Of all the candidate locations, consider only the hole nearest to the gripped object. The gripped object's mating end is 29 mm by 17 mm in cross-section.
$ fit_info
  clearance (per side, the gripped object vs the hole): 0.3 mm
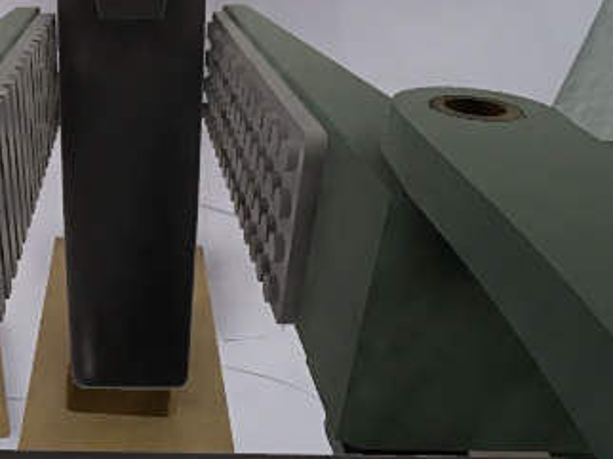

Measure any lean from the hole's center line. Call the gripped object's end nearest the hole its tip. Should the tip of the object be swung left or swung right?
It should be swung left.
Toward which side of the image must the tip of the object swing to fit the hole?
Left
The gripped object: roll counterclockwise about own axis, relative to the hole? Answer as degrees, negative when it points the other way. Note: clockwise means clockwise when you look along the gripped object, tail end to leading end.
0
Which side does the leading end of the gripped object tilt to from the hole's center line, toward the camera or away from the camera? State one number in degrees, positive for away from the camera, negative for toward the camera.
-7
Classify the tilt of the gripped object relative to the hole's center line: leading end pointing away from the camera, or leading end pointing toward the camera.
toward
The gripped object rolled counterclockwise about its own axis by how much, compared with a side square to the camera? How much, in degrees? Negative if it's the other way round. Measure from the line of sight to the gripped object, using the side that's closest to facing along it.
1
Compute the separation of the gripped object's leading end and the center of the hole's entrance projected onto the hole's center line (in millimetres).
9.5 mm
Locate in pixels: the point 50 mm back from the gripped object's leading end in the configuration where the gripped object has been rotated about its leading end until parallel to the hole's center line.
(145, 205)
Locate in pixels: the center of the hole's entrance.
(120, 387)
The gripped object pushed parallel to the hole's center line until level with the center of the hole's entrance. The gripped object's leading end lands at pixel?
(127, 392)
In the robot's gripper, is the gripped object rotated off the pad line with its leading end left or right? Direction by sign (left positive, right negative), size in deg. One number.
0
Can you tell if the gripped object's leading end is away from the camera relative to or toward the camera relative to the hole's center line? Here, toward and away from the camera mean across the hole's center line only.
toward
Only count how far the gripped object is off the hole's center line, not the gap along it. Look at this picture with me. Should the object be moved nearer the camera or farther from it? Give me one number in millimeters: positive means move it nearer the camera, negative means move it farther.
-1.5 mm
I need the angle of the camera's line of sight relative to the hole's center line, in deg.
40°
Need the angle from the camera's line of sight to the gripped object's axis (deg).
49°
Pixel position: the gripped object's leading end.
(129, 367)
